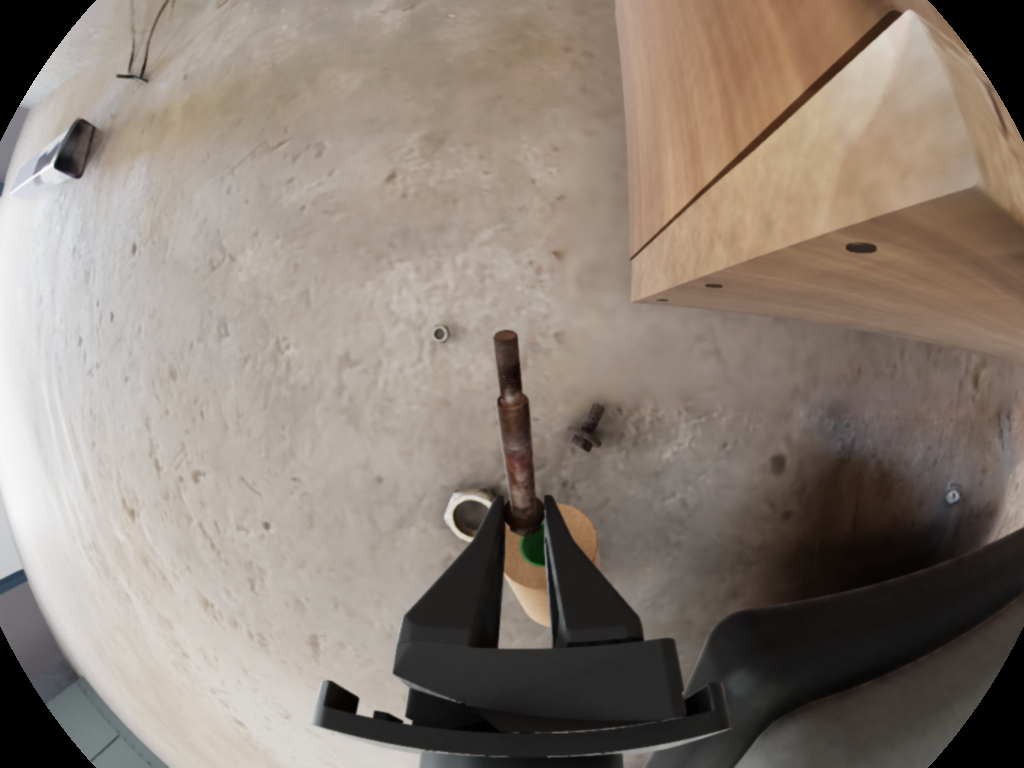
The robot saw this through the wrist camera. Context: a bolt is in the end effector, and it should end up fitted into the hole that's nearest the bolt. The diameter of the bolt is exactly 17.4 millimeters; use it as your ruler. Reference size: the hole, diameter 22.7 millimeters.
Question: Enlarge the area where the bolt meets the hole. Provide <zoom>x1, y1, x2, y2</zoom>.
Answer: <zoom>450, 420, 630, 600</zoom>
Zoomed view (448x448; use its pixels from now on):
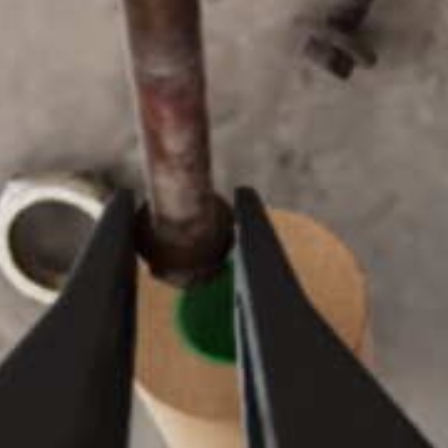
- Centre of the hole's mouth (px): (238, 307)
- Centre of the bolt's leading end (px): (188, 259)
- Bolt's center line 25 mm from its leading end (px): (178, 171)
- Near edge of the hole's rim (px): (256, 357)
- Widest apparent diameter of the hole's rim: 121 px
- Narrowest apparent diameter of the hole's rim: 101 px
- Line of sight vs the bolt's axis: 33.1°
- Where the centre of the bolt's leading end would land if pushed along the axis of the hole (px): (208, 315)
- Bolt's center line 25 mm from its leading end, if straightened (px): (157, 174)
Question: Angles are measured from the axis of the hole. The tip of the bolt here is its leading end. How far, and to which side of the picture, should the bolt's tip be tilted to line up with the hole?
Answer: 7.3° to the right
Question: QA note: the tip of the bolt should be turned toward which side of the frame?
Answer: Right
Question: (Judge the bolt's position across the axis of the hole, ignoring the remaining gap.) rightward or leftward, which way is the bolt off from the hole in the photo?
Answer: leftward
